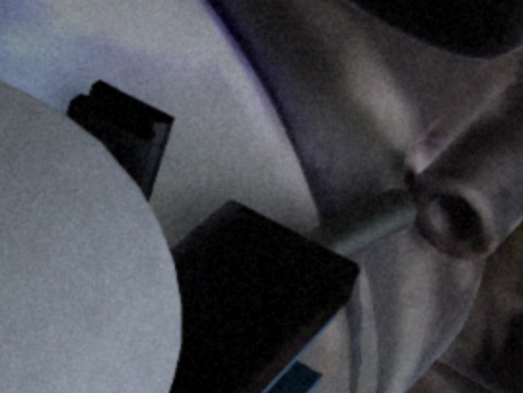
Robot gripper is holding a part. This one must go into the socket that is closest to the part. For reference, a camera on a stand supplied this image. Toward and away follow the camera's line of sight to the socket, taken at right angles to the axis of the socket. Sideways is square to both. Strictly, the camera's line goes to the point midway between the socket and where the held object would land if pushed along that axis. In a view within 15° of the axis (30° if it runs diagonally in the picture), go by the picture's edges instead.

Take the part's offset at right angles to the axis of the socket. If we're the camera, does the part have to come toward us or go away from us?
toward us
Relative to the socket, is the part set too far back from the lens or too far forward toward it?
Too far back from the lens, 1.8 mm.
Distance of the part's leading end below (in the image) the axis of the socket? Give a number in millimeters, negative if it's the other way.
-5.9
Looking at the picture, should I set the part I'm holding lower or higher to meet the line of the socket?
lower
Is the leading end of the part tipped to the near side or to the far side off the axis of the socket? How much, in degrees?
10° to the far side
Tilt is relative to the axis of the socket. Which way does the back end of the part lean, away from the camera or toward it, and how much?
Toward the camera, 10 degrees.
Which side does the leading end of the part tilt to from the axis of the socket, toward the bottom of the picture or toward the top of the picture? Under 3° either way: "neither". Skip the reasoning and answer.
Down
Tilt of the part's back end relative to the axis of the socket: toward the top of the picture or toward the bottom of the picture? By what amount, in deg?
11° up
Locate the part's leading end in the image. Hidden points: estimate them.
(401, 206)
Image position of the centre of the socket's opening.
(449, 218)
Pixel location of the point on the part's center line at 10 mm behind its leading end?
(359, 229)
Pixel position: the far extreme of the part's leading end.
(389, 218)
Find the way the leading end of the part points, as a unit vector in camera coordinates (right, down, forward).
[0.57, -0.37, 0.74]
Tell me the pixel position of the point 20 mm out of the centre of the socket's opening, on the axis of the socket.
(369, 299)
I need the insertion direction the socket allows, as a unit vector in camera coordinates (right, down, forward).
[0.54, -0.59, 0.60]
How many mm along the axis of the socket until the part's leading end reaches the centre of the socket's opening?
3.1 mm
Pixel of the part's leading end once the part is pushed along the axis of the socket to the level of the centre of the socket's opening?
(414, 194)
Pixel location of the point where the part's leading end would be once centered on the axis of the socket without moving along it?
(437, 231)
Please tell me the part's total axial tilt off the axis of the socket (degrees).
15
